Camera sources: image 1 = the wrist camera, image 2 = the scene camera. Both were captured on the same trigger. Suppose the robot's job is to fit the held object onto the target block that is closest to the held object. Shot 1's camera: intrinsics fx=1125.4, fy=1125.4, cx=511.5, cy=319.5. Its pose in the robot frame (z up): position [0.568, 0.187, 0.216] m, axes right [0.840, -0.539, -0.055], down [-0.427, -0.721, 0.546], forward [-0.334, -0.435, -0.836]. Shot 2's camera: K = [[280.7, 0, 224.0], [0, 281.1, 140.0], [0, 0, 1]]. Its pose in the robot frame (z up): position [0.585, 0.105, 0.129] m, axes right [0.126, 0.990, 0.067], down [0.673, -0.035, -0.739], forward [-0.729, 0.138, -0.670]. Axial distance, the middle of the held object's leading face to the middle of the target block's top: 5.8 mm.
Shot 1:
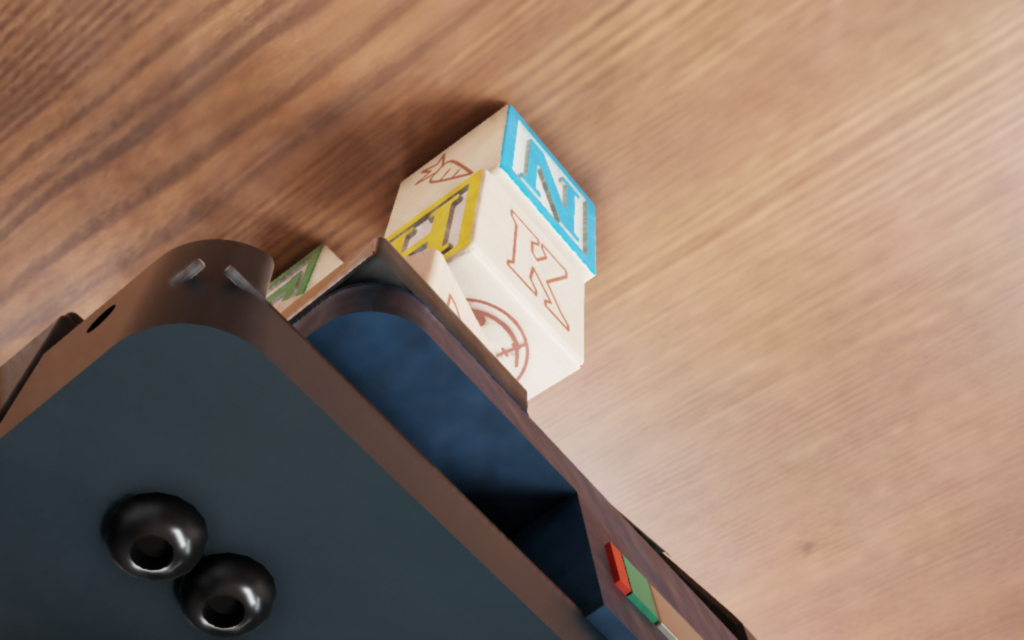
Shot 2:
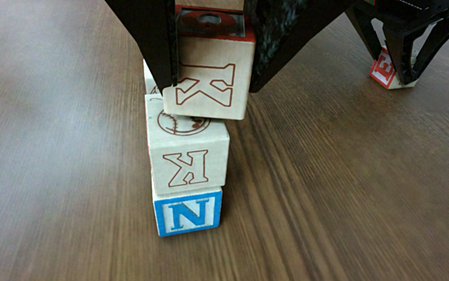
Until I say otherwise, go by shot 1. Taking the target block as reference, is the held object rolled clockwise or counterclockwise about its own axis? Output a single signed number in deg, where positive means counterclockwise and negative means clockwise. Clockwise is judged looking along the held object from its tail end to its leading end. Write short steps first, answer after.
Across its leading end, its midline runs from (316, 373) to (478, 319)
Matched to the target block, that would run from (331, 390) to (465, 301)
So it's rolled about 15° clockwise
Answer: -15

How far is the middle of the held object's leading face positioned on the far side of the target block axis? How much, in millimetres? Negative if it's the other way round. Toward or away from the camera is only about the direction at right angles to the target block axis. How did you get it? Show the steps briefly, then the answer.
Shot 1: leading end at (396, 347), target block at (462, 351)
Shot 2: leading end at (207, 95), target block at (184, 117)
Let g be the gap along the axis, d the offset away from shot 1's camera, and s the offset to the right in shot 1
s ≈ -10.9 mm
In shot 1 it looks 1.0 mm out along the axis: 0.58 g + 0.82 d + 0.04 s = 1.0
In shot 2 it looks 9.3 mm across the axis (right is positive): -0.71 d - 0.7 s = 9.3
Solving: g = 5.8 mm, d = -2.4 mm
Answer: -2.4

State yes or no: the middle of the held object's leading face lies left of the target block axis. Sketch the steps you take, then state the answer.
Leading end at (396, 347), target block at (462, 351)
Gap along the axis ≈ 5.8 mm
Pushed straight on, it lands at (400, 327)
Its miss has a component of 65.0 px left
Scale that way ≈ 5.94 px/mm
Offset = 65.0 / 5.94 = 10.9 mm
Answer: yes
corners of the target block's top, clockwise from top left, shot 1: (337, 335), (470, 242), (586, 367), (454, 448)
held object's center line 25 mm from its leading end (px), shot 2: (209, 34)
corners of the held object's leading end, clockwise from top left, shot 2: (176, 74), (242, 80), (244, 121), (163, 114)
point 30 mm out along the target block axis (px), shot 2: (182, 44)
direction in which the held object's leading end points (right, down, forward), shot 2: [-0.08, 0.75, 0.66]
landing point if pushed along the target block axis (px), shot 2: (206, 107)
